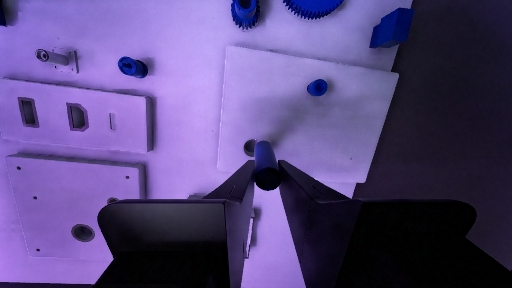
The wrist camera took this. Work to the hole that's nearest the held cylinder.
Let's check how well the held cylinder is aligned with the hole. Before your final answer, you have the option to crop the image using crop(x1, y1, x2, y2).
crop(230, 120, 330, 220)
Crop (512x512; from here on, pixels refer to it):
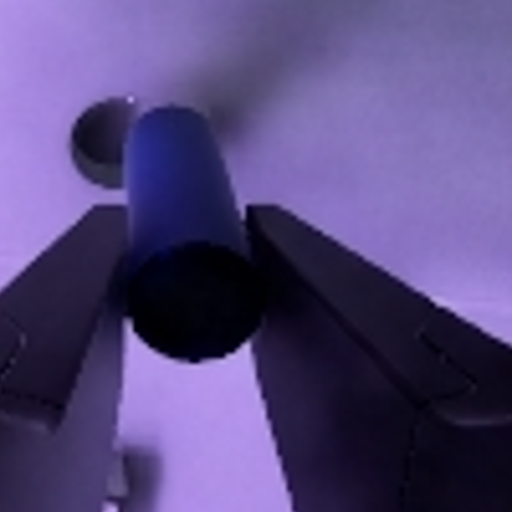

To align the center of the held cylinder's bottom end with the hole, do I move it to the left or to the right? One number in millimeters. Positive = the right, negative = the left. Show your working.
Leading end at (171, 148), hole at (117, 144)
Gap along the axis ≈ 8.7 mm
Pushed straight in, it lands at (166, 134)
Its miss has a component of 49.9 px to the right
Scale that way ≈ 5.59 px/mm
Offset = 49.9 / 5.59 = 8.9 mm
Final answer: -8.9

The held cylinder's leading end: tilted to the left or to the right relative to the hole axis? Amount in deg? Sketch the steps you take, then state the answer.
Leading end at (171, 148)
30 mm back along its center line: (183, 227)
If it were straight, that would be at (197, 210)
The difference has a component of 17.4 px to the left
At about 7.44 px/mm, that's 17.4 / 7.44 = 2.3 mm
Its back end leans asin(2.3 / 30) = 4° that way, so its leading end points to the right
Final answer: Right, 4°

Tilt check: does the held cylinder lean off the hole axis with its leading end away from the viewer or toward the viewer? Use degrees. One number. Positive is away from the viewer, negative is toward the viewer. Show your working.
If it were straight, the held cylinder would be seen about 17° from end-on
It's seen about 21° from end-on
Its back end leans 21 - 17 = 4° away from the viewer, so its leading end points toward the viewer
Final answer: -4
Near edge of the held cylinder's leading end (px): (159, 105)
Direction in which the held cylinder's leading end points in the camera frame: [-0.01, -0.33, 0.94]
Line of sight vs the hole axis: 16°
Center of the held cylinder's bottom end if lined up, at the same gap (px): (119, 158)
